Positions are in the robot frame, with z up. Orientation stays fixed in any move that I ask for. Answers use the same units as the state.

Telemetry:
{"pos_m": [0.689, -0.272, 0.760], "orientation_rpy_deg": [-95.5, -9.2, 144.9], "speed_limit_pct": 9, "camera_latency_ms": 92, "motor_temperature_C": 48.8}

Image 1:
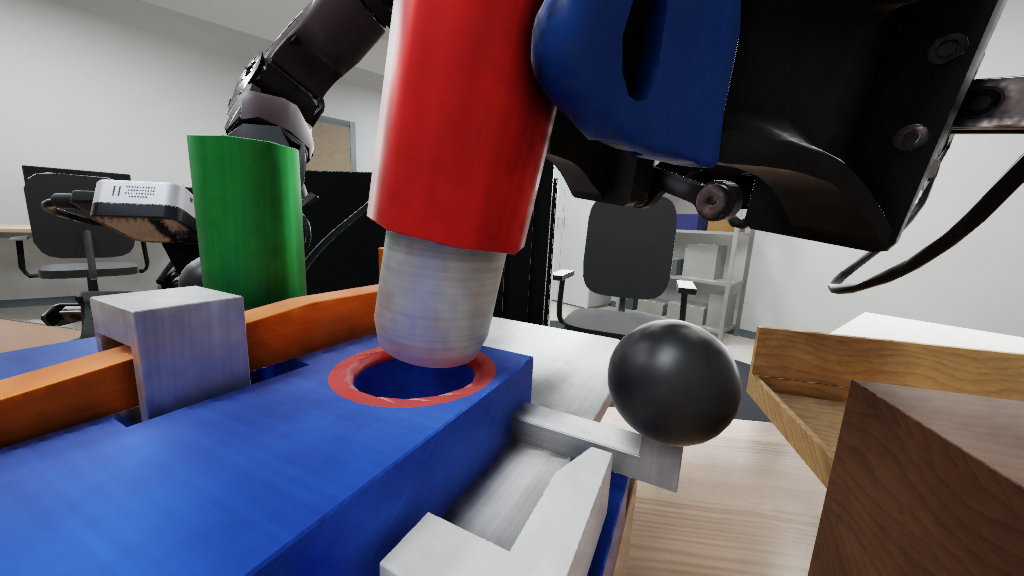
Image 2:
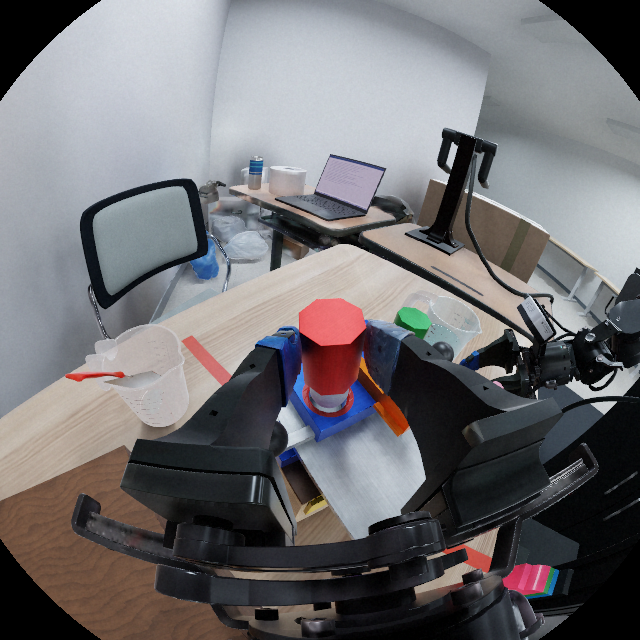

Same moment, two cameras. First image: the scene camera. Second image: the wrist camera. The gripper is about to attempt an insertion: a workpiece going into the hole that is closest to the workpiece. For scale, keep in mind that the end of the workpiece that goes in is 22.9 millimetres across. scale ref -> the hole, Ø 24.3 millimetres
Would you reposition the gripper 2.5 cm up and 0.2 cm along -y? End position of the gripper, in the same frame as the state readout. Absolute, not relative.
[0.689, -0.274, 0.785]
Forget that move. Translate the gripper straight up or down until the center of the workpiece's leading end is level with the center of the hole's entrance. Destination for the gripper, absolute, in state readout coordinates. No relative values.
[0.689, -0.272, 0.755]
